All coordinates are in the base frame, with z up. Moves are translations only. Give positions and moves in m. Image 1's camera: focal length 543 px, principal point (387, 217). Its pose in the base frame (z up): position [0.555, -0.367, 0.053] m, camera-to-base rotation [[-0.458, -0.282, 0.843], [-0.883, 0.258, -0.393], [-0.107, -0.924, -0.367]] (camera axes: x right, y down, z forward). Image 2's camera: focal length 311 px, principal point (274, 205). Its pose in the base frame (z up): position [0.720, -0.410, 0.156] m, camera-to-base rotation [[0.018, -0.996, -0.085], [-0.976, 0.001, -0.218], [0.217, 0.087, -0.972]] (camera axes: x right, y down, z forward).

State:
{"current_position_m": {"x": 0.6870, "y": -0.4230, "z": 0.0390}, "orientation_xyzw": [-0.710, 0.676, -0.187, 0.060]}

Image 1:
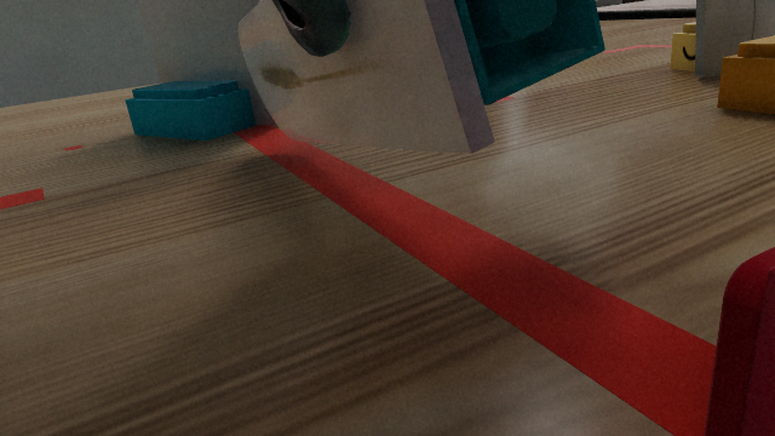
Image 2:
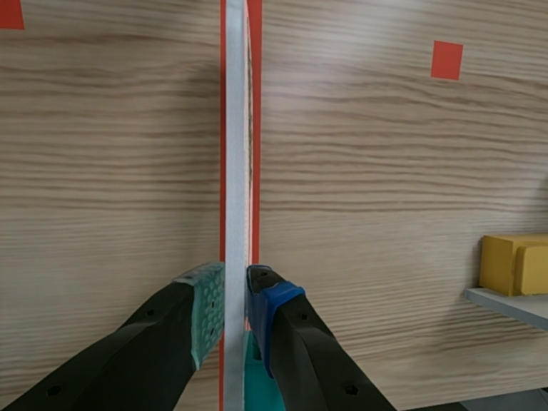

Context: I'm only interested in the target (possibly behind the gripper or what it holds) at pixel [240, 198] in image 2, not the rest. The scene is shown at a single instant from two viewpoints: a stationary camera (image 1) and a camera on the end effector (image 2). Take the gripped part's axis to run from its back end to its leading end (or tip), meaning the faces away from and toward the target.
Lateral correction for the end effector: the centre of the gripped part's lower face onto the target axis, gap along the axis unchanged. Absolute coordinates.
{"x": 0.6867, "y": -0.4219, "z": 0.0390}
